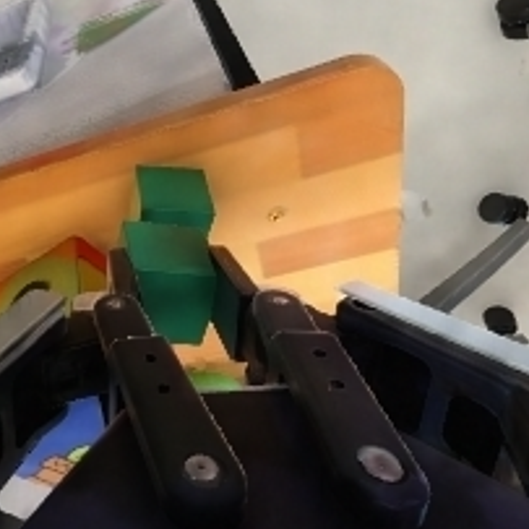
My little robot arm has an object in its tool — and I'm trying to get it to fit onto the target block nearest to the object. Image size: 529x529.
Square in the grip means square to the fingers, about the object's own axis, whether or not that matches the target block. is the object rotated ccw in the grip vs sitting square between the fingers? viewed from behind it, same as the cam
no

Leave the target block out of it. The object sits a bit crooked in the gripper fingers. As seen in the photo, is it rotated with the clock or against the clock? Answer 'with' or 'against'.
with

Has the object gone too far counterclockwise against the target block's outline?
No

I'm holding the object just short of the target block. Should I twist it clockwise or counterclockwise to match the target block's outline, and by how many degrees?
Counterclockwise, 6 degrees.

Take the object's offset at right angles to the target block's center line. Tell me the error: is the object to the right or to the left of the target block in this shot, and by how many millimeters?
To the left, 8.2 millimeters

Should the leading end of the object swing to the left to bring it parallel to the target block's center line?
No

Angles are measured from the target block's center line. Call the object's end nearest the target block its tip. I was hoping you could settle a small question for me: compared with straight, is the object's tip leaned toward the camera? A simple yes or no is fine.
No

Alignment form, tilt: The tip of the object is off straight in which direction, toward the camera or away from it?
The tip is off straight by 10° away from the camera.

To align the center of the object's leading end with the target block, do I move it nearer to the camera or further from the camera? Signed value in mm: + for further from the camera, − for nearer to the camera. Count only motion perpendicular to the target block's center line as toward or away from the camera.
10.4

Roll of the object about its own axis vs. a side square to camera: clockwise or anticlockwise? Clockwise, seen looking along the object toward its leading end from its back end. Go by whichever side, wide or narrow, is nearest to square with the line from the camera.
Clockwise

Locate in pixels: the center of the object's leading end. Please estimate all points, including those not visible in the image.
(153, 257)

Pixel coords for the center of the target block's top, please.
(172, 238)

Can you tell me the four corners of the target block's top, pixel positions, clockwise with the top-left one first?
(140, 208), (216, 212), (200, 265), (131, 261)

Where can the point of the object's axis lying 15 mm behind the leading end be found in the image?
(161, 282)

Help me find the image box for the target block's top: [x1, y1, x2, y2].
[131, 208, 216, 265]

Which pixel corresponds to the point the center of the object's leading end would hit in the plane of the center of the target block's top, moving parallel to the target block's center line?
(148, 222)
